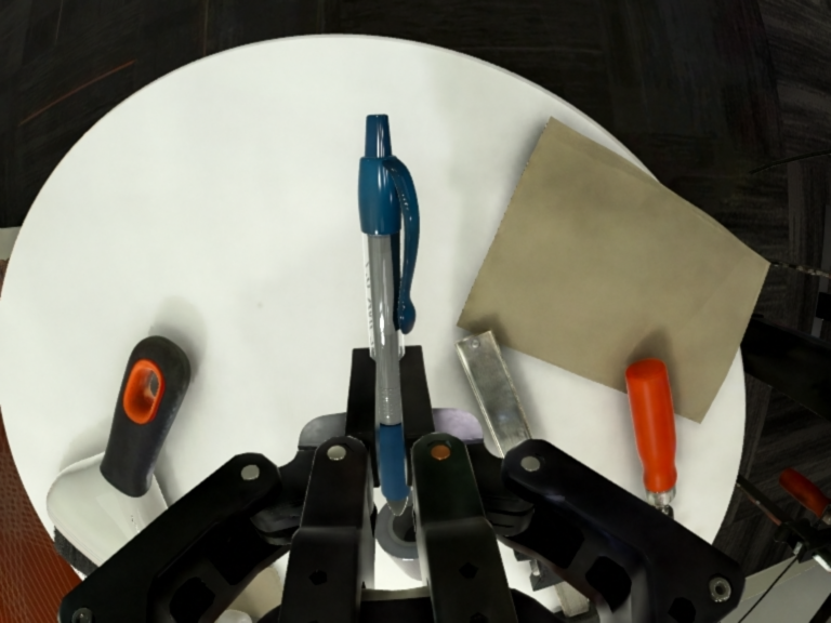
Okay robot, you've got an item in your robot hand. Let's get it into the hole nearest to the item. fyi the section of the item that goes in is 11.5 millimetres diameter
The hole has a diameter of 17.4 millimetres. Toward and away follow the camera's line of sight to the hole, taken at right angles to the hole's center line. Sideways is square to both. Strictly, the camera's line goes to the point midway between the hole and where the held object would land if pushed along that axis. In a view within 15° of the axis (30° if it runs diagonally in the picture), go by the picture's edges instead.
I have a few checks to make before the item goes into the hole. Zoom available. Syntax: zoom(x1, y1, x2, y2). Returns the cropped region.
zoom(340, 460, 460, 580)
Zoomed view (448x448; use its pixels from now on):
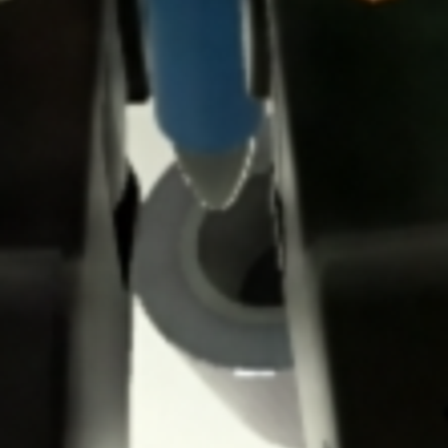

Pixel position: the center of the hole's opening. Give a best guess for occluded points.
(271, 238)

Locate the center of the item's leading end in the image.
(216, 195)

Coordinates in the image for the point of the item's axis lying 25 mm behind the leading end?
(206, 52)

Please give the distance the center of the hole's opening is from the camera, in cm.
18.0 cm

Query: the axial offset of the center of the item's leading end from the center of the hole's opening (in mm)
8.1 mm

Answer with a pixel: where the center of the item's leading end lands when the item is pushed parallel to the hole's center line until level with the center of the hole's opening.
(235, 224)

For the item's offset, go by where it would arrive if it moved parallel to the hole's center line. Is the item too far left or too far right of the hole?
left

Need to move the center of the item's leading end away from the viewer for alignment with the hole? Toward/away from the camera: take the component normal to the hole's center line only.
no

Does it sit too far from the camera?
Yes.

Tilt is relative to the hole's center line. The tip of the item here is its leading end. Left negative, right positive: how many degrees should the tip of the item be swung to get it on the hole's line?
16°

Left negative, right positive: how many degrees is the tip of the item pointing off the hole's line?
-16°

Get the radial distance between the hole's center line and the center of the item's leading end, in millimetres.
4.7 mm
